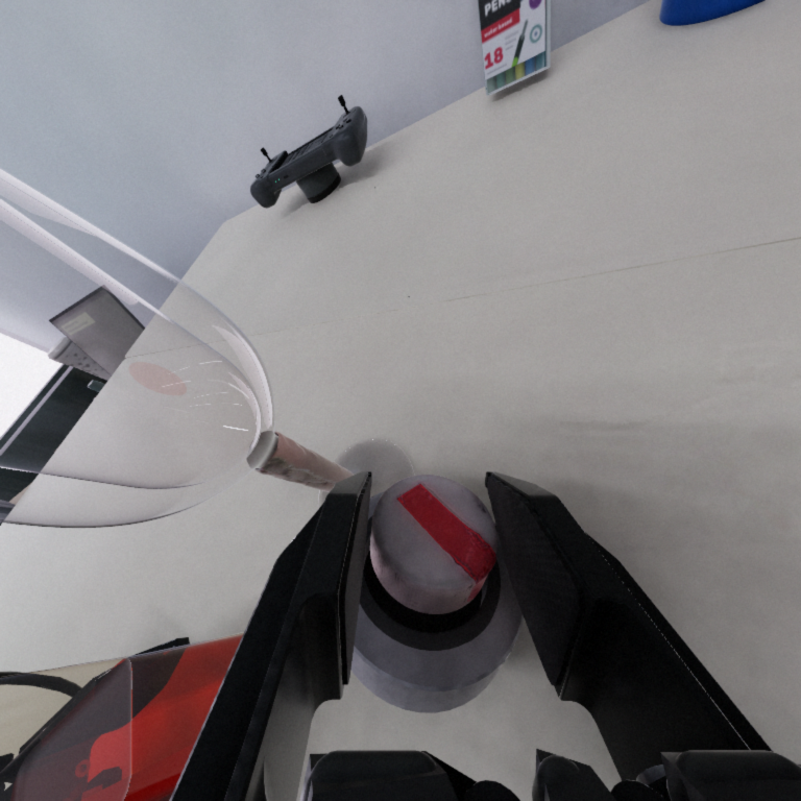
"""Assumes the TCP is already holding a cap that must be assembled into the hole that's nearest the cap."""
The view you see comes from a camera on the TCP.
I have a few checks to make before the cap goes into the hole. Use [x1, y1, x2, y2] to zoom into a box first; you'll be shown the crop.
[290, 450, 520, 680]
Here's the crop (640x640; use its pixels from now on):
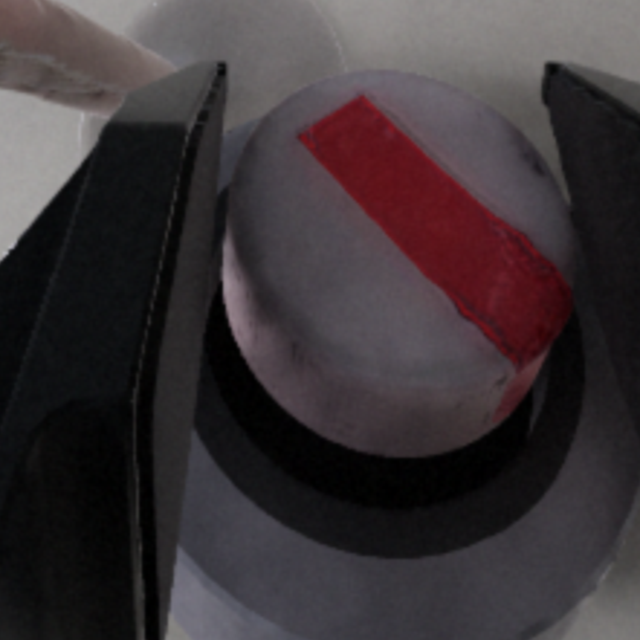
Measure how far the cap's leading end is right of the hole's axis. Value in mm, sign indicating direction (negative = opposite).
0.2
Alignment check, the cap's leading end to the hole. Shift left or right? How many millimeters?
0.2 mm left
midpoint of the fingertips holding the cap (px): (385, 80)
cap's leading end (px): (384, 268)
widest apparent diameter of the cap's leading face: 345 px
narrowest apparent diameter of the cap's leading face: 304 px
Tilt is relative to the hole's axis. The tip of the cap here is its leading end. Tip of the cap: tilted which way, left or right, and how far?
2° to the left
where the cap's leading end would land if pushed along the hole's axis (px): (380, 290)
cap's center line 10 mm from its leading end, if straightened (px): (394, 216)
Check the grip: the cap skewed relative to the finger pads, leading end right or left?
left
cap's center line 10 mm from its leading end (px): (396, 221)
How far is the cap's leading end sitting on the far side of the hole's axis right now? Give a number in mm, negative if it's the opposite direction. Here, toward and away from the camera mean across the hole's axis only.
1.8
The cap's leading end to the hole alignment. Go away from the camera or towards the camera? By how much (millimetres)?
1.8 mm towards
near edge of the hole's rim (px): (337, 500)
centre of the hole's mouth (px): (375, 302)
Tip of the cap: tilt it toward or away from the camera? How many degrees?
Toward, 3°
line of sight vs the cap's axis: 30 degrees
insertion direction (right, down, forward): [-0.07, 0.86, 0.51]
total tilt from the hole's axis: 4 degrees
